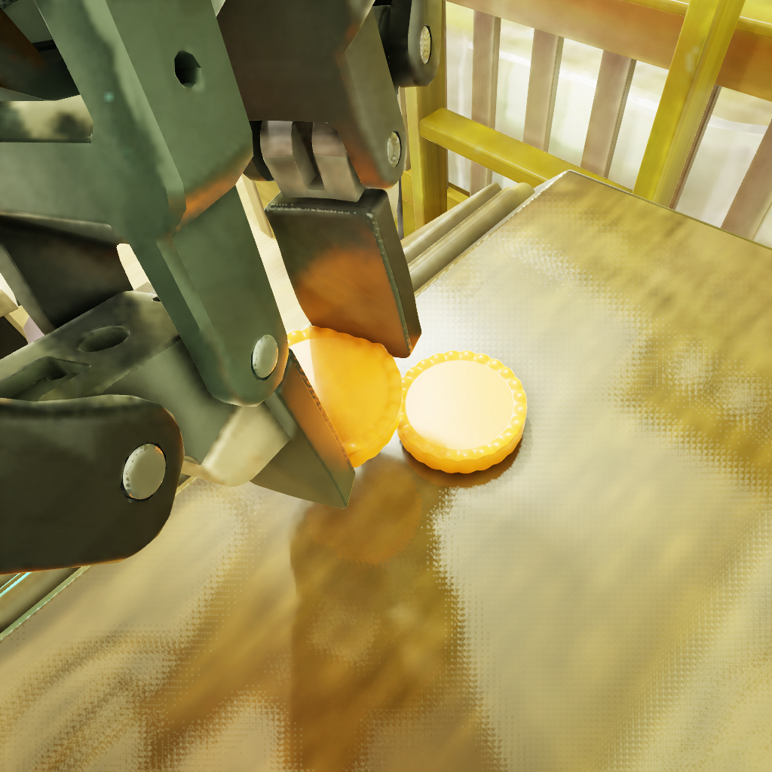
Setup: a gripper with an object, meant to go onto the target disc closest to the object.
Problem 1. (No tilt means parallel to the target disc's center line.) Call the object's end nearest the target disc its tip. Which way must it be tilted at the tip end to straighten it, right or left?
right
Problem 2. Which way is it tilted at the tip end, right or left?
left
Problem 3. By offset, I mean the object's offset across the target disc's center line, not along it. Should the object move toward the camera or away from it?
away
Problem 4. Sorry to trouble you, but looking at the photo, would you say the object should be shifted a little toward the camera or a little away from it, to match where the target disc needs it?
away
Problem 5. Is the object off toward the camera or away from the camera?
toward the camera
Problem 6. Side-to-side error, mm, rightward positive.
-29 mm
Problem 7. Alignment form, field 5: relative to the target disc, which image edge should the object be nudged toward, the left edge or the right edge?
Right edge
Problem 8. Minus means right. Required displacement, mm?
-29 mm
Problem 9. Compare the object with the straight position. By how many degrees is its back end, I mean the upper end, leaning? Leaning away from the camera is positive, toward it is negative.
-4°
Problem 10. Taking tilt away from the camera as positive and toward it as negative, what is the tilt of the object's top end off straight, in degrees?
-4°
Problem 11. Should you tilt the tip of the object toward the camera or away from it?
toward
